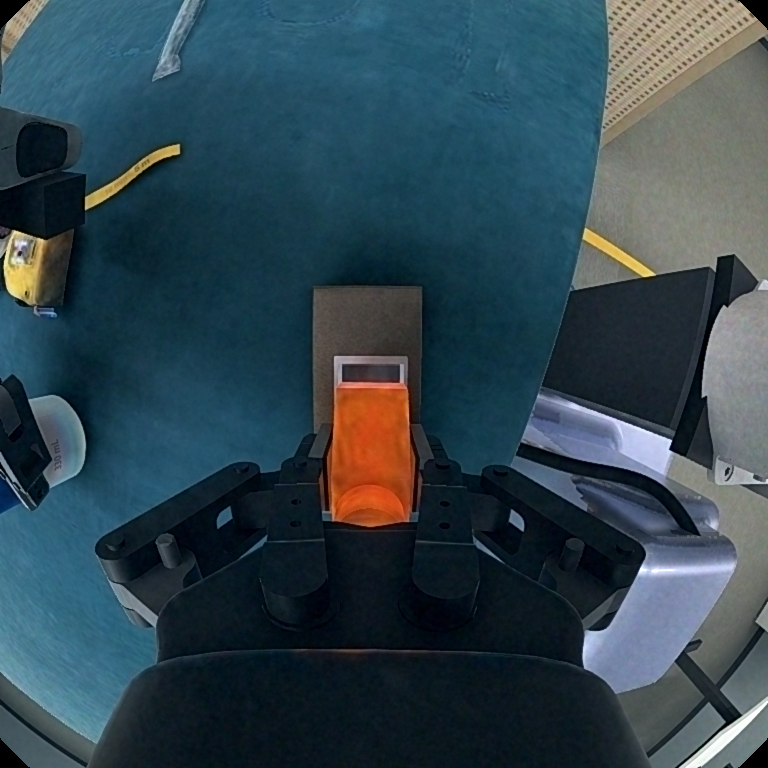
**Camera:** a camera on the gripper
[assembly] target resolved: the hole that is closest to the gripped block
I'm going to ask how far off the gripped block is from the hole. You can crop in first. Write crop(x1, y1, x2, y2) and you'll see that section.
crop(240, 220, 550, 530)
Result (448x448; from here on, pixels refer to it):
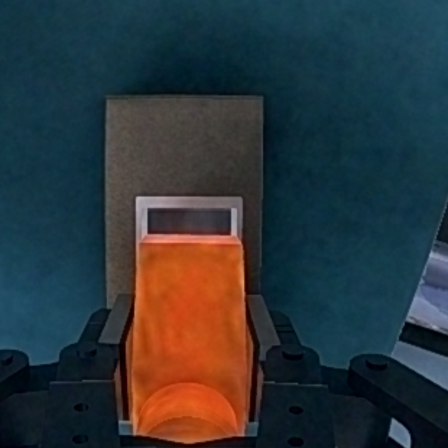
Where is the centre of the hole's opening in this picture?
[188, 303]
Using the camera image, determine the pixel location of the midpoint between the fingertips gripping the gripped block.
[189, 332]
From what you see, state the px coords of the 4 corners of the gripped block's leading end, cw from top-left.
[144, 234], [236, 235], [231, 411], [146, 410]
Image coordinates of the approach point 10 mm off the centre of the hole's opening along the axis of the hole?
[188, 311]
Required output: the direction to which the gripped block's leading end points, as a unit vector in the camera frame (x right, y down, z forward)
[-0.03, -0.12, 0.99]
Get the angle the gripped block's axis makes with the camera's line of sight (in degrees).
17
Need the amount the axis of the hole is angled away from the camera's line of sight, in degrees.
15
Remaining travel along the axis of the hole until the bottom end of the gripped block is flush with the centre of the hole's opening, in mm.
Unclear when looking along the axis: roughly 0 to 17 mm. A look from the side would settle it.
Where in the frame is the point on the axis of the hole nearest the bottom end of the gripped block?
[188, 304]
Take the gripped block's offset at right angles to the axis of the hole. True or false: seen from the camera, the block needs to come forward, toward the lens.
True
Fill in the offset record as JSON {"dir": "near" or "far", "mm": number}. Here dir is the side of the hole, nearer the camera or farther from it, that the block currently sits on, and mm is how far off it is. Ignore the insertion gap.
{"dir": "far", "mm": 8.0}
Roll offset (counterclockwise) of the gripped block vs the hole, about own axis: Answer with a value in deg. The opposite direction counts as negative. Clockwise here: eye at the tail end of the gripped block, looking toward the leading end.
0
